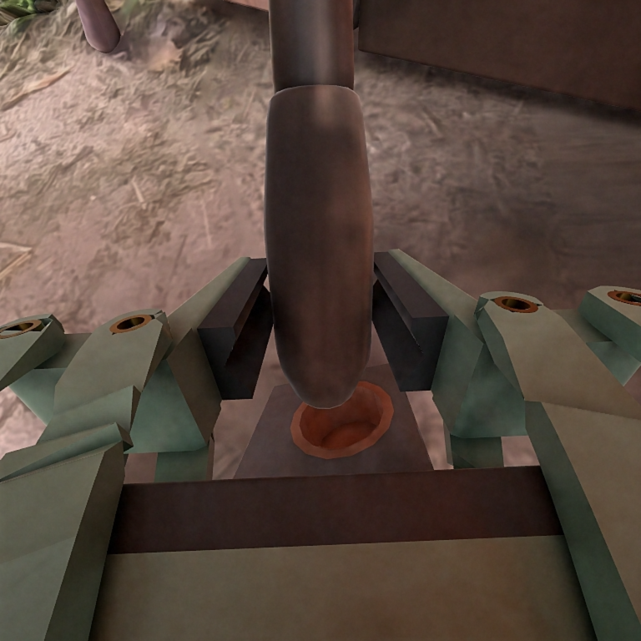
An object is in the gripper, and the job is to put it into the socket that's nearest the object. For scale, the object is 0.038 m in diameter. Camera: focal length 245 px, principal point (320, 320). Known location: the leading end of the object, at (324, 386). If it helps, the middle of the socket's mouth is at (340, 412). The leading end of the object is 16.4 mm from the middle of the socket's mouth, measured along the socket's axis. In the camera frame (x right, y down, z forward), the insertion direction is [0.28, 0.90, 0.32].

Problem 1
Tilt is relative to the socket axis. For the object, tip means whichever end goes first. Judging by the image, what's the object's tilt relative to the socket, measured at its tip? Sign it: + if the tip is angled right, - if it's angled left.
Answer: -12°
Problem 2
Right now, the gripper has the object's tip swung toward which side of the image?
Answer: Left
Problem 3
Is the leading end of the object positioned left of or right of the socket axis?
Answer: Left
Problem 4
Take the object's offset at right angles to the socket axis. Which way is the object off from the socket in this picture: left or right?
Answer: left
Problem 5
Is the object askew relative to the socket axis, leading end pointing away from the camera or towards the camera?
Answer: Away
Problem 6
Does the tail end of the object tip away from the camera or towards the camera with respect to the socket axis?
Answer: Towards
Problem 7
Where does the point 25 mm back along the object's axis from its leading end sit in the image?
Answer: (323, 345)
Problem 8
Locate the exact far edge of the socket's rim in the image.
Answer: (331, 388)
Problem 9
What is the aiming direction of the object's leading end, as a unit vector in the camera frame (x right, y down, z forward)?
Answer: [0.04, 0.84, 0.55]
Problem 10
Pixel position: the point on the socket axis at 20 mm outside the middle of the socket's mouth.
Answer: (329, 378)
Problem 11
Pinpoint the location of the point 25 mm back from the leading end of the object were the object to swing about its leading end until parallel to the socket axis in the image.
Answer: (309, 339)
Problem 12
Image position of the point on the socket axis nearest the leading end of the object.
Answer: (331, 385)
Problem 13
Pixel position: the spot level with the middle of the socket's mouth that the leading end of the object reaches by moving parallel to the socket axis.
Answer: (334, 413)
